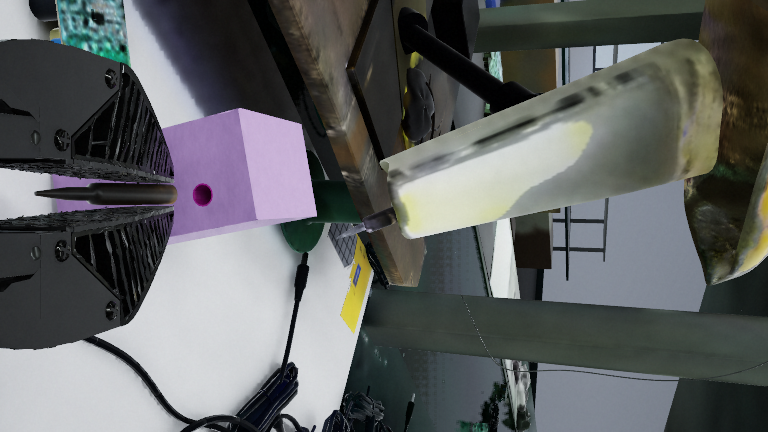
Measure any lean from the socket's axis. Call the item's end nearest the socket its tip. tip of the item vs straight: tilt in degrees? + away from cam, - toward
-13°
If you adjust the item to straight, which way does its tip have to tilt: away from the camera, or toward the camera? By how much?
Away from the camera, 13 degrees
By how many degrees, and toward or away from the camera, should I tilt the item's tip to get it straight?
13 degrees, away from the camera.
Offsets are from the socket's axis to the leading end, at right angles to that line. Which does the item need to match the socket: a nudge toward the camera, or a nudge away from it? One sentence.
It needs a nudge away from the camera.
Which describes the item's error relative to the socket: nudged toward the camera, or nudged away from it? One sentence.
It's nudged toward the camera.
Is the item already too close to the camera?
Yes
